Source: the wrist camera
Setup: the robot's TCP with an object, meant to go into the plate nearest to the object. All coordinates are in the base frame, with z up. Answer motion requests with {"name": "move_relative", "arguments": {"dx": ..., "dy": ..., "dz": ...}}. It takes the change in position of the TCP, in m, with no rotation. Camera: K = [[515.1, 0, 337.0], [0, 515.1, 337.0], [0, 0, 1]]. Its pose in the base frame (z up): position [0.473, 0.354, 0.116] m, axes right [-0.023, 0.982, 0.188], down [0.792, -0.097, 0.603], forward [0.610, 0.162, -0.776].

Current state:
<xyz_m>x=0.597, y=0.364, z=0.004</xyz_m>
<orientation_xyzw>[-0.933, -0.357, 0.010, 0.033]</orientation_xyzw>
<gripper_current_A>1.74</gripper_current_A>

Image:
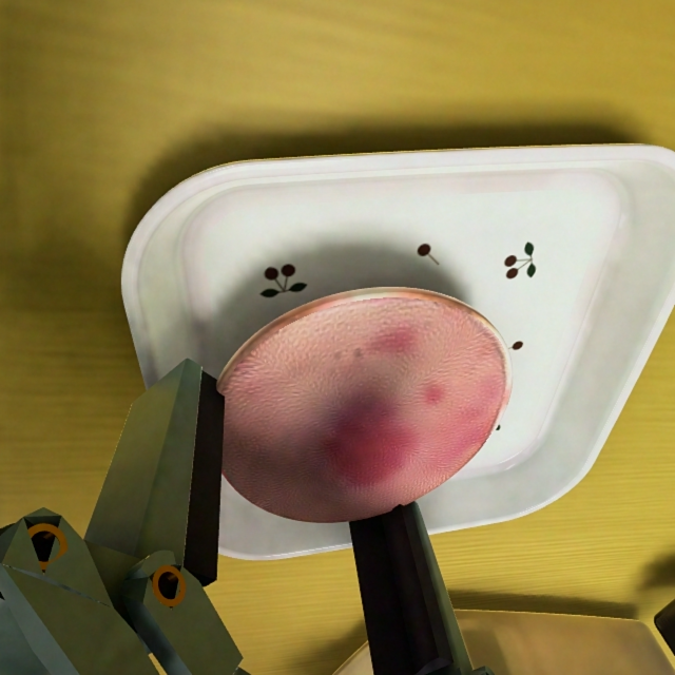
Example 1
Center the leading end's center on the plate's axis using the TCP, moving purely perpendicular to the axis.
{"name": "move_relative", "arguments": {"dx": 0.004, "dy": 0.019, "dz": 0.000}}
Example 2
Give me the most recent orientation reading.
[-0.933, -0.357, 0.010, 0.033]
